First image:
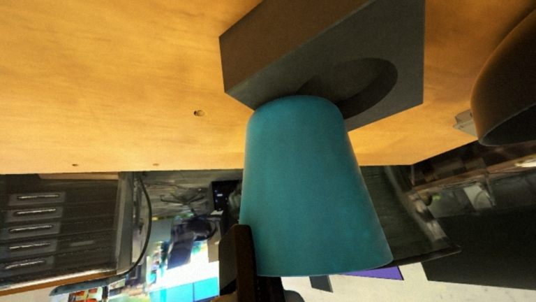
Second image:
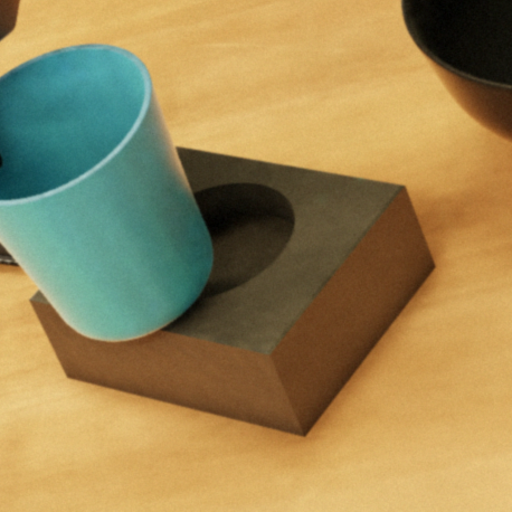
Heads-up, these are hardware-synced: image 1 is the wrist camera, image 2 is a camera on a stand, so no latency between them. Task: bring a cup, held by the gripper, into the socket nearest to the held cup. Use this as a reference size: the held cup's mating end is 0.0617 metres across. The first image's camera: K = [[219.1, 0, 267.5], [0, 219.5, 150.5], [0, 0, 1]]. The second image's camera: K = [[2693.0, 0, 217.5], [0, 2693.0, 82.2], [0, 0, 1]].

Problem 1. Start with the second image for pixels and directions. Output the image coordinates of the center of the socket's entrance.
x=210, y=240
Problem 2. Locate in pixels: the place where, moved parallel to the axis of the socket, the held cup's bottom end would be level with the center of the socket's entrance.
x=145, y=292
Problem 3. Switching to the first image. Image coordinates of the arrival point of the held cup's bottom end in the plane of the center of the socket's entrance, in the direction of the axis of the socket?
x=291, y=113
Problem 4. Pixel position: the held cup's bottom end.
x=291, y=117
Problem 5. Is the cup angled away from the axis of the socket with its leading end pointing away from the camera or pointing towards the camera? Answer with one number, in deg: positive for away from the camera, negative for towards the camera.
-1
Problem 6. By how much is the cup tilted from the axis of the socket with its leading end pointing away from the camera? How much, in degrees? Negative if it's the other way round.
-1
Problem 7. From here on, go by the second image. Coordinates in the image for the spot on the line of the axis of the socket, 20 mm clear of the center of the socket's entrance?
x=192, y=199
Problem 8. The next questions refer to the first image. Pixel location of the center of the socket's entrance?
x=340, y=98
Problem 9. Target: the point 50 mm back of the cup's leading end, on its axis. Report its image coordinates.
x=301, y=195
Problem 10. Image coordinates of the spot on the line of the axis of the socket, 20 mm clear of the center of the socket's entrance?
x=350, y=126
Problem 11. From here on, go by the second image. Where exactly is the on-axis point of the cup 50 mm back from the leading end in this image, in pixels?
x=85, y=189
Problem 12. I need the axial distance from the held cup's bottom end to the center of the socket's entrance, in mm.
2.8 mm
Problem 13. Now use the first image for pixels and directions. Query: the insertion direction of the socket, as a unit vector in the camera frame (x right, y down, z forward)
[-0.16, -0.92, 0.37]
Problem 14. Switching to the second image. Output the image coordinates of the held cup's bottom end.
x=142, y=286
